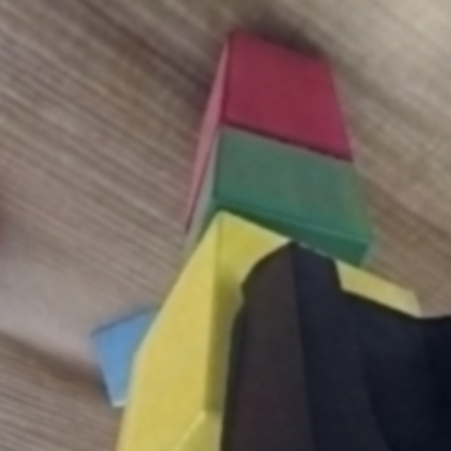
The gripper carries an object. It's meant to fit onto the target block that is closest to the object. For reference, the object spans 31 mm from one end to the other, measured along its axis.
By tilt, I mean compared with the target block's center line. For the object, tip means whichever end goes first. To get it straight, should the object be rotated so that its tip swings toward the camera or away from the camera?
Away from the camera
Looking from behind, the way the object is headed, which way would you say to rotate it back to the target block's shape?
Counterclockwise.
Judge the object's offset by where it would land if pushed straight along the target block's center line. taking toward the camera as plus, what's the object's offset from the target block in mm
+11.6 mm
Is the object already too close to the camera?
Yes
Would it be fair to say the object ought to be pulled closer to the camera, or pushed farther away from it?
pushed
